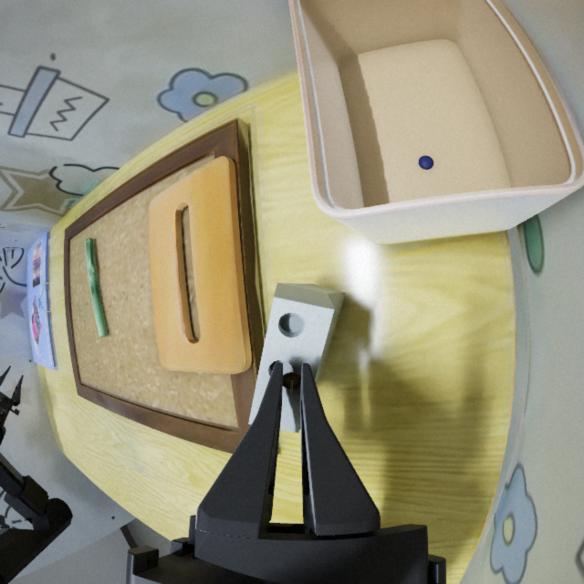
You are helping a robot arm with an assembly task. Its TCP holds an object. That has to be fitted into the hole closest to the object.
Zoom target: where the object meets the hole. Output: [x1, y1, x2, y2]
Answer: [240, 320, 340, 420]
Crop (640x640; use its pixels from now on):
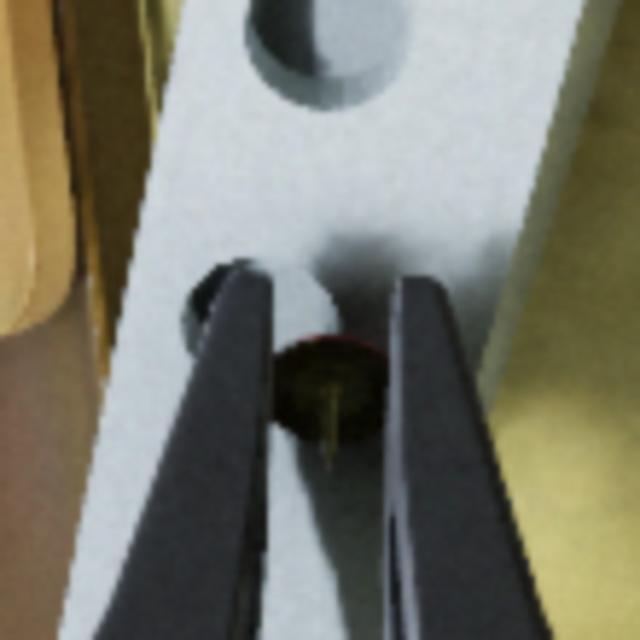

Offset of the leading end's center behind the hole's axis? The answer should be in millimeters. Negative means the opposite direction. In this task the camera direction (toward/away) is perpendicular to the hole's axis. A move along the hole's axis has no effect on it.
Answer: +2

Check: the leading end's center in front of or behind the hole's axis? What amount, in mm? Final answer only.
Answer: Behind, 2 mm

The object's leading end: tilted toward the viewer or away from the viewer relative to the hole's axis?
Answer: Toward

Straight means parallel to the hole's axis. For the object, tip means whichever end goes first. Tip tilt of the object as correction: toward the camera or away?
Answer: As correction, the tip should be tilted 9° away from the camera.
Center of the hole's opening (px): [260, 327]
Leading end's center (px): [330, 372]
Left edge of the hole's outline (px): [180, 323]
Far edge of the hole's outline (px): [257, 394]
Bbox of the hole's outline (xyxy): [180, 256, 339, 394]
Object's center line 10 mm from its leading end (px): [329, 458]
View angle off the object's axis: 40°
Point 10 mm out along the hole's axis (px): [254, 393]
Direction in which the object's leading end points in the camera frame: [0.01, -0.38, 0.92]
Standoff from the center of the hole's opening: 3 mm
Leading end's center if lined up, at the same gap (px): [258, 346]
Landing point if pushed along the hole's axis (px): [330, 352]
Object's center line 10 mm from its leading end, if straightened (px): [330, 441]
